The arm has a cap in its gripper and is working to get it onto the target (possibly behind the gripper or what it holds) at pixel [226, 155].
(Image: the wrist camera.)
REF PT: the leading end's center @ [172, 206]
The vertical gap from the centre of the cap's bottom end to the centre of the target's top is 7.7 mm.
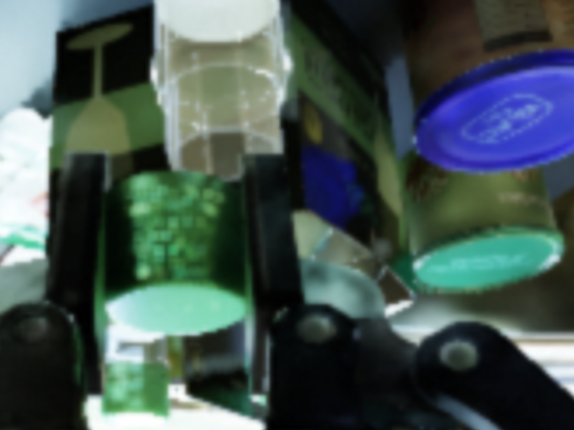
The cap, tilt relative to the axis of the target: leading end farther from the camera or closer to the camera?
Farther
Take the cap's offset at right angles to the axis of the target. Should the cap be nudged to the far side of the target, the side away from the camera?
No
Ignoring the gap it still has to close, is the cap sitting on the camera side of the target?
No
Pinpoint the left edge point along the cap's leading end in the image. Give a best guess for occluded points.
[98, 207]
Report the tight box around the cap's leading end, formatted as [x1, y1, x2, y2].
[98, 169, 246, 238]
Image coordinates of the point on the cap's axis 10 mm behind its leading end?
[174, 258]
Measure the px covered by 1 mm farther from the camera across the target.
2.6
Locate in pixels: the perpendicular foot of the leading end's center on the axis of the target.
[228, 195]
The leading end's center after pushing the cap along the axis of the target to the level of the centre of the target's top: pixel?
[171, 166]
